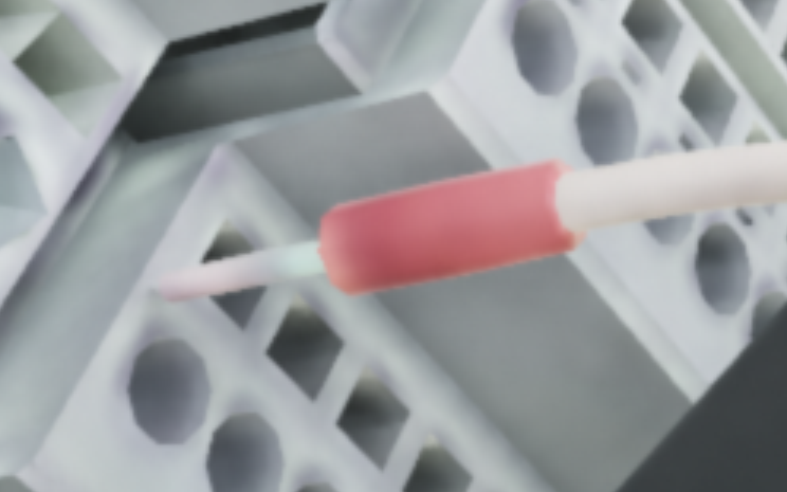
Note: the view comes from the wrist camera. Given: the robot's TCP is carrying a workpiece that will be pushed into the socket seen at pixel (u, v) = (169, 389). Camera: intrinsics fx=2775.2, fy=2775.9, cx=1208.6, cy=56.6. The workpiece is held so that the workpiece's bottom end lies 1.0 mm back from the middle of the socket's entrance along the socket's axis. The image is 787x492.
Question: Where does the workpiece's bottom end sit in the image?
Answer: (165, 287)
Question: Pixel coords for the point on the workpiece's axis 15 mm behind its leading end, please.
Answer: (493, 222)
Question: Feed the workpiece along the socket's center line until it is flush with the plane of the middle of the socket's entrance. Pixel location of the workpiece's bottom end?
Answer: (148, 291)
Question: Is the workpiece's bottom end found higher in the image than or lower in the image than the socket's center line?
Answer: Higher
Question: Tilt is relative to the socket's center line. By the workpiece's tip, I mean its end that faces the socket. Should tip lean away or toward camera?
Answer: away
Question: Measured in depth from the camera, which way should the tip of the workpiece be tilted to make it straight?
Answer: Away from the camera
